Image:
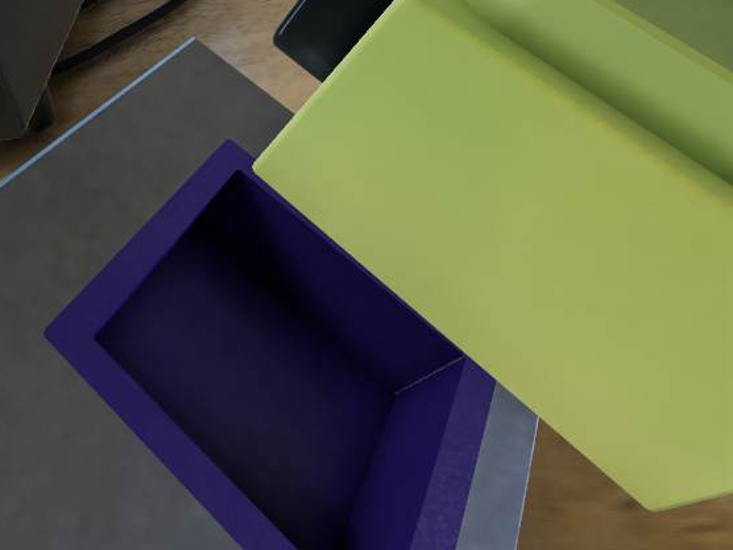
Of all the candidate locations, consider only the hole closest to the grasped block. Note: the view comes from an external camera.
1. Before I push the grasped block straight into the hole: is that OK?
Yes. It's lined up and straight, so push it straight in.
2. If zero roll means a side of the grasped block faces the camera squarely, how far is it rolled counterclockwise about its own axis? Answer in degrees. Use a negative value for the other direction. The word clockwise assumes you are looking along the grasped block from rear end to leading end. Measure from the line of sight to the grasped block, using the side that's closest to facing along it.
15
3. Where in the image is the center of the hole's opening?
(293, 347)
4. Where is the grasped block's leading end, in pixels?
(474, 205)
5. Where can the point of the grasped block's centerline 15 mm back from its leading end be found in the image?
(622, 96)
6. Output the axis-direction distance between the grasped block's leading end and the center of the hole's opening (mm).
31 mm
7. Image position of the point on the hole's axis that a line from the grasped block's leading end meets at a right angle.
(478, 209)
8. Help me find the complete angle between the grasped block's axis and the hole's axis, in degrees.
1°
